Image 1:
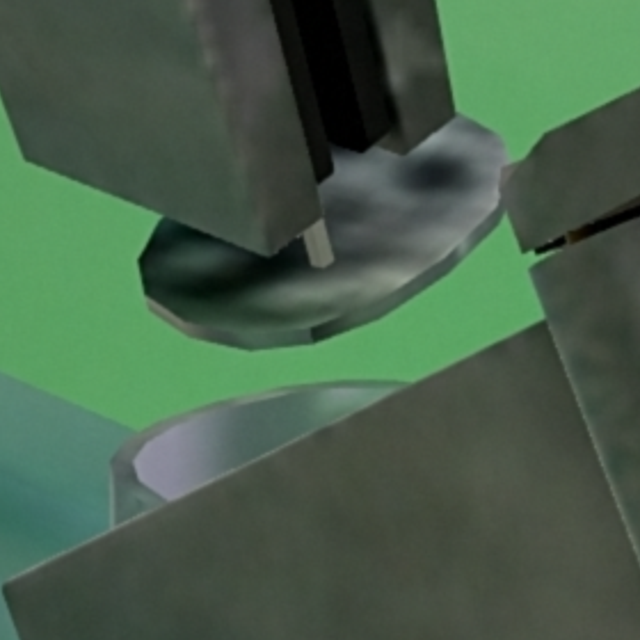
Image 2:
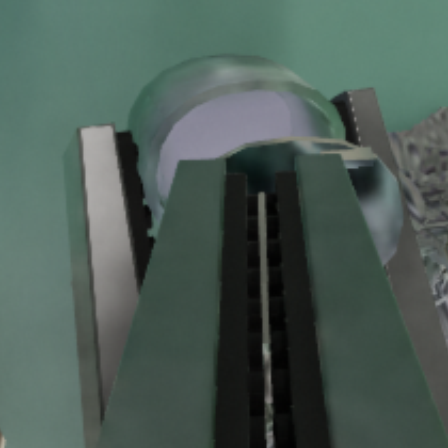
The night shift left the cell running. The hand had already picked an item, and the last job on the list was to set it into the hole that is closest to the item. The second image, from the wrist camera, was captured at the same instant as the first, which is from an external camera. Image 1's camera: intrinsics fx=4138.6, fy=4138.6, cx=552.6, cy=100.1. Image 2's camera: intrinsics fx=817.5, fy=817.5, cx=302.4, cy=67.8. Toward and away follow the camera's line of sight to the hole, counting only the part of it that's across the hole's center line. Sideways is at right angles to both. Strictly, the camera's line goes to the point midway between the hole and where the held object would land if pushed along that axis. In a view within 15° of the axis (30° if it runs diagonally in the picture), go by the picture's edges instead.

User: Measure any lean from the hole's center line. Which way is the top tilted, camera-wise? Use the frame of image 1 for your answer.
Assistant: Toward the camera.
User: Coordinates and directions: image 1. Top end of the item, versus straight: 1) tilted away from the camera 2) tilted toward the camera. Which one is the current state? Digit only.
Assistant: 2
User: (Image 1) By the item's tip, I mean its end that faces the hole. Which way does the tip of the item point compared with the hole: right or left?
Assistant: Right
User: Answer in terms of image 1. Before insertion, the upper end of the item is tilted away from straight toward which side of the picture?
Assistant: Left
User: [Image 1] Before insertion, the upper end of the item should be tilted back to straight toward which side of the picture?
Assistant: Right
